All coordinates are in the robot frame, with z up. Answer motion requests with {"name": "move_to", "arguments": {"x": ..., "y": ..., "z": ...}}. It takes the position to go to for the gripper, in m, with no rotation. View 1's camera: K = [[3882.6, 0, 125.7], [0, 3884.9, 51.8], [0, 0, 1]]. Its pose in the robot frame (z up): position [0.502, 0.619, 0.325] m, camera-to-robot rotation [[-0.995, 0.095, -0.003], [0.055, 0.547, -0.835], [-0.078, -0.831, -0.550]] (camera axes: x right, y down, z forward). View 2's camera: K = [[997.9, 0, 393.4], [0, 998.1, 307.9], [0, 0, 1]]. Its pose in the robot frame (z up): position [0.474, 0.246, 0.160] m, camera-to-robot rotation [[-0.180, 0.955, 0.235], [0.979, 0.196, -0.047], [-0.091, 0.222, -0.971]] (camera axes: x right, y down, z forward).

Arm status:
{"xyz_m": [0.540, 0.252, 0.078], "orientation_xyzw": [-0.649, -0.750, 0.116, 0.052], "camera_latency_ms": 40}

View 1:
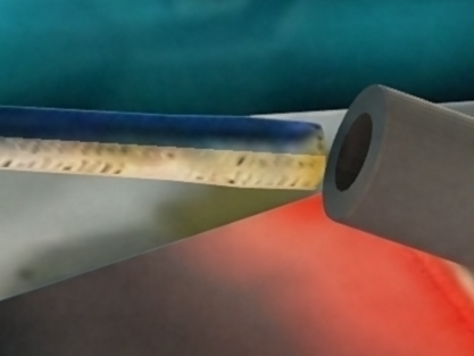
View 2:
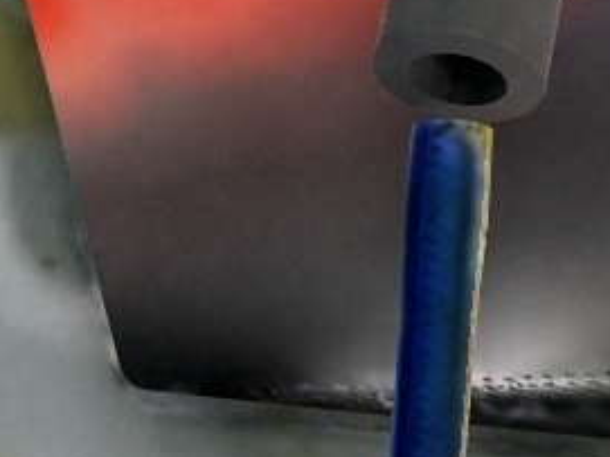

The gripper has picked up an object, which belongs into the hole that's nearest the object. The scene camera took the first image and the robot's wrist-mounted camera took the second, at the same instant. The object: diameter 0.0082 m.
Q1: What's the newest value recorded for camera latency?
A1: 40 ms
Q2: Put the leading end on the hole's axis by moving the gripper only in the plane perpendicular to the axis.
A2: {"name": "move_to", "arguments": {"x": 0.539, "y": 0.252, "z": 0.080}}
